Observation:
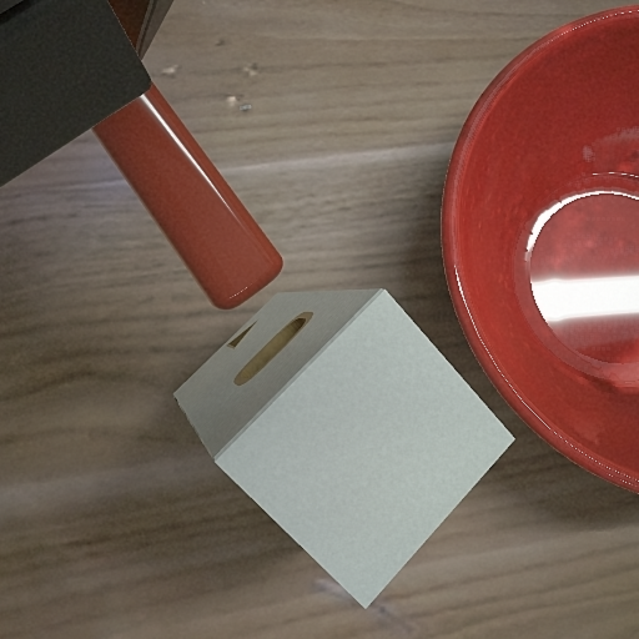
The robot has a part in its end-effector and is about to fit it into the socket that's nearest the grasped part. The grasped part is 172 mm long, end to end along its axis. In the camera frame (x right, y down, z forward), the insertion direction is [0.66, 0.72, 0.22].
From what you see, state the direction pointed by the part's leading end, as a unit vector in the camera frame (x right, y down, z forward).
[0.55, 0.80, 0.24]
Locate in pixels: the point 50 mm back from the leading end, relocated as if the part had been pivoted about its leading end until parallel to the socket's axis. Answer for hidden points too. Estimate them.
(106, 132)
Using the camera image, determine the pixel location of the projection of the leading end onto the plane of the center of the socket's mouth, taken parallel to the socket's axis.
(290, 331)
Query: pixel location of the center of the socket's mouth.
(273, 347)
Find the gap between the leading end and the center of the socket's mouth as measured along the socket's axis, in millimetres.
13.0 mm
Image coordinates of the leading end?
(255, 292)
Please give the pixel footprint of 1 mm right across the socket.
4.1
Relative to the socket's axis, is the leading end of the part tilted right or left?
Left
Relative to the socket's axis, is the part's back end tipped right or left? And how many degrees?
Right, 7°
